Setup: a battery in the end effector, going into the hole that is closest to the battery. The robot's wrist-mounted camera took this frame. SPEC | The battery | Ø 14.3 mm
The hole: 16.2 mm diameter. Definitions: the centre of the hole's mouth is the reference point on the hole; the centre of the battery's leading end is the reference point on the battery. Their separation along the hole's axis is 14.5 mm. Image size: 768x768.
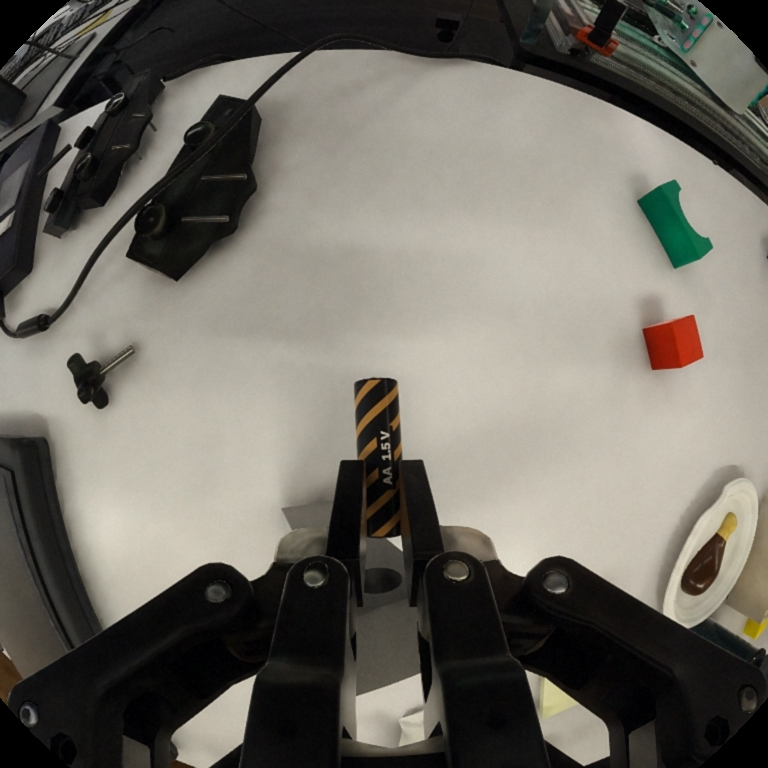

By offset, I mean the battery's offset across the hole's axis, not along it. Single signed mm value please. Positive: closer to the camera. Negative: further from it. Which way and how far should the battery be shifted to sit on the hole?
5
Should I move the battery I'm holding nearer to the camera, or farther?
I should move it nearer.
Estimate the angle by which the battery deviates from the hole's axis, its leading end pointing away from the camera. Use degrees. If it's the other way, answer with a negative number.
-11
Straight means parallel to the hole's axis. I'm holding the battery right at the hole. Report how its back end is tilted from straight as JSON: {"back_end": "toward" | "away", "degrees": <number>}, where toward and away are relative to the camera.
{"back_end": "away", "degrees": 11}
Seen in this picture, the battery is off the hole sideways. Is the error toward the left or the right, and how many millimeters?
Toward the right, 3 mm
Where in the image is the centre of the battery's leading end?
(384, 533)
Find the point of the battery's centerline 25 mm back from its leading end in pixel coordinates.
(379, 455)
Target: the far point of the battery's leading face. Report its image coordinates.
(383, 528)
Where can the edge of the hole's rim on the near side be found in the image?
(377, 593)
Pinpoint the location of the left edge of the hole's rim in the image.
(351, 581)
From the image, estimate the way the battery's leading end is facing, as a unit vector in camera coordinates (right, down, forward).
[0.06, 0.98, -0.19]
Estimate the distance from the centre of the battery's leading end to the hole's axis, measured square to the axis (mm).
6 mm
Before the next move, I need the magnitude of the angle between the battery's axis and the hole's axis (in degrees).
11°
